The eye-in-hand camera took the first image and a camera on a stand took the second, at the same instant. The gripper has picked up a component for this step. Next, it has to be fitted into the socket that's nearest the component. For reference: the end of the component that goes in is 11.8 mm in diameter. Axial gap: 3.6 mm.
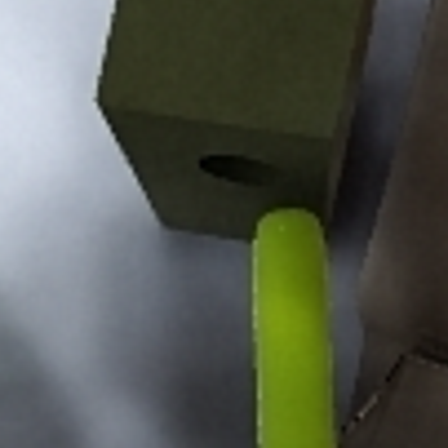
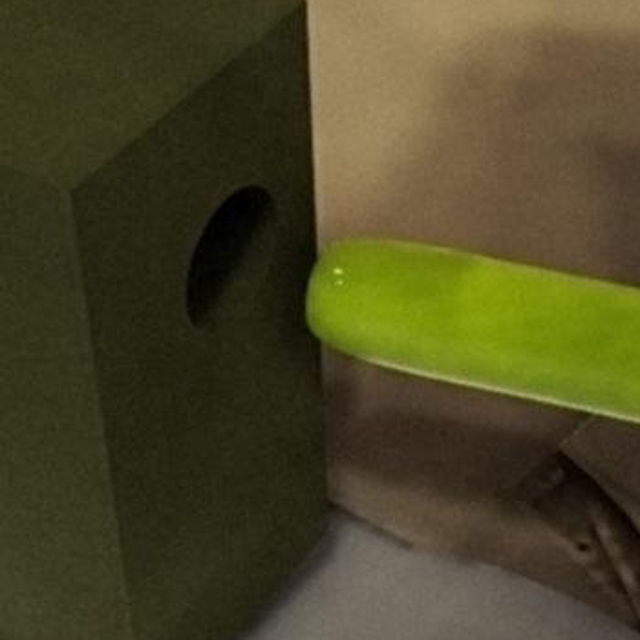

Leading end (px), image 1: x=287, y=213
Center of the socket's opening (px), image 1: x=242, y=171
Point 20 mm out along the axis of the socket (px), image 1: x=215, y=298
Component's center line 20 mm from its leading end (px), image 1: x=293, y=339
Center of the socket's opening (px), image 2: x=233, y=260
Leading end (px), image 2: x=316, y=287
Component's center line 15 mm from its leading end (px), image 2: x=472, y=319
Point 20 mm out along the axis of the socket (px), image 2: x=426, y=337
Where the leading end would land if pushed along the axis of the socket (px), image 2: x=284, y=274
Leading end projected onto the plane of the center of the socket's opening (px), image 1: x=292, y=192
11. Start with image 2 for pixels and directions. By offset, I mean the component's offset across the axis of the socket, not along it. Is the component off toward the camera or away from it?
away
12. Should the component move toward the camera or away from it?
toward
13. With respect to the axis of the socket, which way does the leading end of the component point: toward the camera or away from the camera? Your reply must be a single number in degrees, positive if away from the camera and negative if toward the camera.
-11
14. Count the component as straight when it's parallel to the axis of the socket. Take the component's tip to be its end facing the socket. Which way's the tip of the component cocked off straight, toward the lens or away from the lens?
Toward
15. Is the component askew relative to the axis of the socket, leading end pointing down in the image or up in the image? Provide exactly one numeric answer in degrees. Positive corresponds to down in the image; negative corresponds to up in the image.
10
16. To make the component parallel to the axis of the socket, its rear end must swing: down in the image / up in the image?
Down
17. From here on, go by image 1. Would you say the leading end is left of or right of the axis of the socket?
Right
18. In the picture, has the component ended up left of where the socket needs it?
No
